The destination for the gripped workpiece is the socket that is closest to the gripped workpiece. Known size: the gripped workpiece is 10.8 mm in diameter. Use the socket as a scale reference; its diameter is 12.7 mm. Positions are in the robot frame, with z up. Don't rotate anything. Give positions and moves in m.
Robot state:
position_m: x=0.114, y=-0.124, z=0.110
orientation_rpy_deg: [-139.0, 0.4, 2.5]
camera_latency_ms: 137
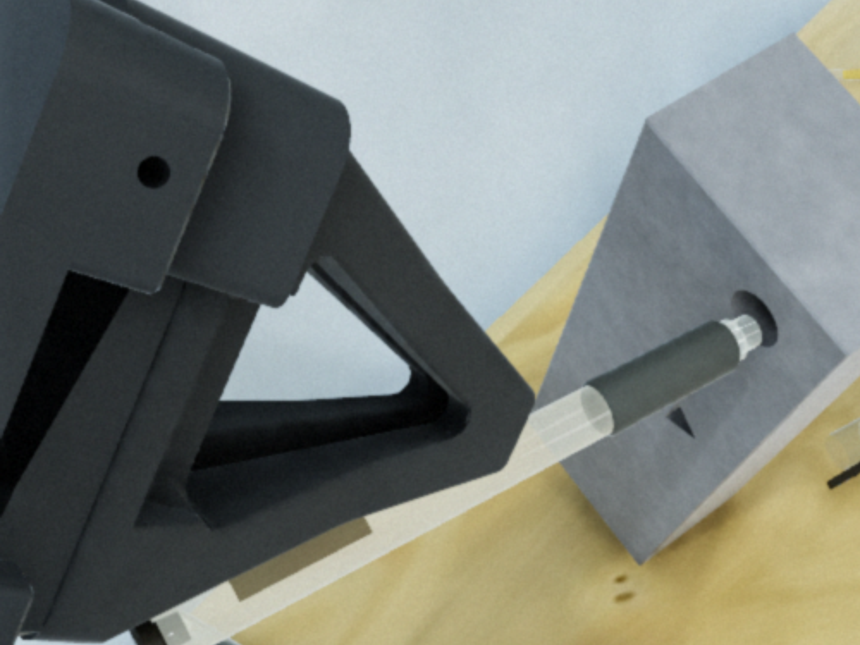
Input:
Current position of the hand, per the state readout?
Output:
x=0.114, y=-0.124, z=0.110
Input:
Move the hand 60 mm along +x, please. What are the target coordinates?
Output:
x=0.174, y=-0.124, z=0.110
